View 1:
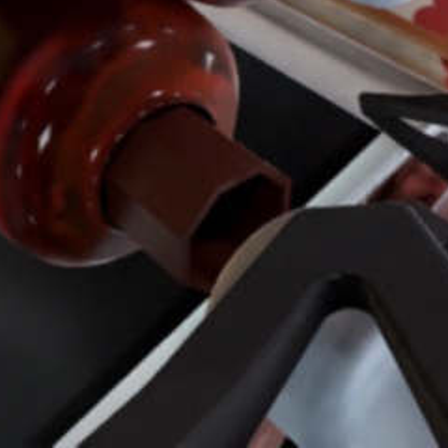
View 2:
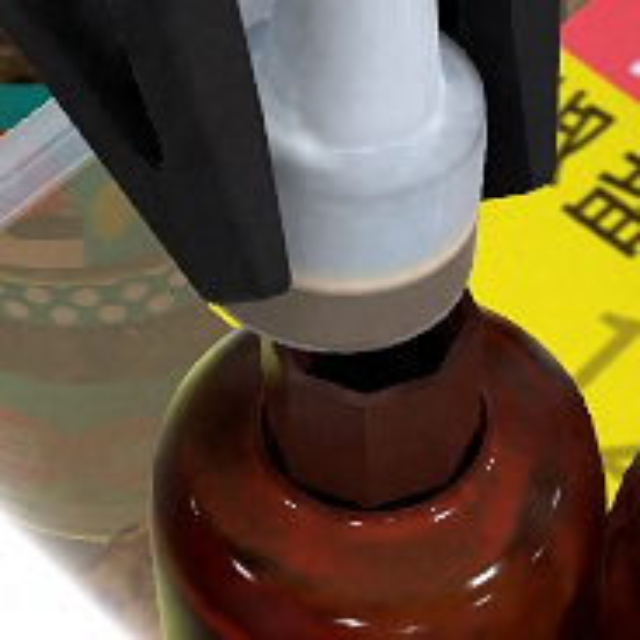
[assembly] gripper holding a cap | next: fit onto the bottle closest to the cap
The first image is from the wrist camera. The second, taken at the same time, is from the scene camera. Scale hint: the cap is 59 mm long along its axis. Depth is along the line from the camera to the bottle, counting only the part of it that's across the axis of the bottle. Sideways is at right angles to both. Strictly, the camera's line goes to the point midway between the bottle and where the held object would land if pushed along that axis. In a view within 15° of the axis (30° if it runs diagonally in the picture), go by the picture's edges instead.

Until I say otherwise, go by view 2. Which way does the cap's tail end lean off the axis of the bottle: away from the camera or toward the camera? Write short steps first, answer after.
Leading end at (331, 252)
30 mm back along its center line: (352, 22)
If it were straight, that would be at (322, 52)
The difference has a component of 31.6 px away from the camera
At about 8.35 px/mm, that's 31.6 / 8.35 = 3.8 mm
Its tail end leans asin(3.8 / 30) = 7° that way, so its leading end points toward the camera
Final answer: away
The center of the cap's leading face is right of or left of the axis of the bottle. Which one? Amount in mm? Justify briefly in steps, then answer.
Leading end at (331, 252), bottle at (369, 315)
Gap along the axis ≈ 11.0 mm
Pushed straight on, it lands at (334, 318)
Its miss has a component of 35.3 px left
Scale that way ≈ 9.9 px/mm
Offset = 35.3 / 9.9 = 3.6 mm
Final answer: left, 3.6 mm
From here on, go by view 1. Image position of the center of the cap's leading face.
(283, 294)
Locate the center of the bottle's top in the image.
(237, 231)
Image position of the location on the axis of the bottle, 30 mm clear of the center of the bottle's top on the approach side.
(396, 358)
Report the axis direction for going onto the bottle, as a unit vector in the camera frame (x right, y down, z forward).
[-0.64, -0.49, 0.59]
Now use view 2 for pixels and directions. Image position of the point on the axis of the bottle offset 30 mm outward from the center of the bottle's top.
(364, 126)
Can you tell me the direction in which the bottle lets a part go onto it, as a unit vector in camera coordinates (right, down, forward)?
[0.10, 0.53, 0.84]
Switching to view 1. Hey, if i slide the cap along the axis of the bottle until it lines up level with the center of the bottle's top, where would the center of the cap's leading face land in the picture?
(232, 251)
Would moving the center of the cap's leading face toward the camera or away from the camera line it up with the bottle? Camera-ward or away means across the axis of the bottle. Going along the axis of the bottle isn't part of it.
toward
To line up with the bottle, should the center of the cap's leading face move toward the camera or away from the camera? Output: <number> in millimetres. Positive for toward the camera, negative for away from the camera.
2.2
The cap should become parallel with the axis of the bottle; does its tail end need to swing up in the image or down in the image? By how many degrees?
0 degrees
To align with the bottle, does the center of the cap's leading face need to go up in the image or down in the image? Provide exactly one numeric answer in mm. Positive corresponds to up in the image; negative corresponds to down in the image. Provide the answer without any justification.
2.8
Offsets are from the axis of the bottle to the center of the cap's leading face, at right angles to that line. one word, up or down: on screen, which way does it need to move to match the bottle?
up
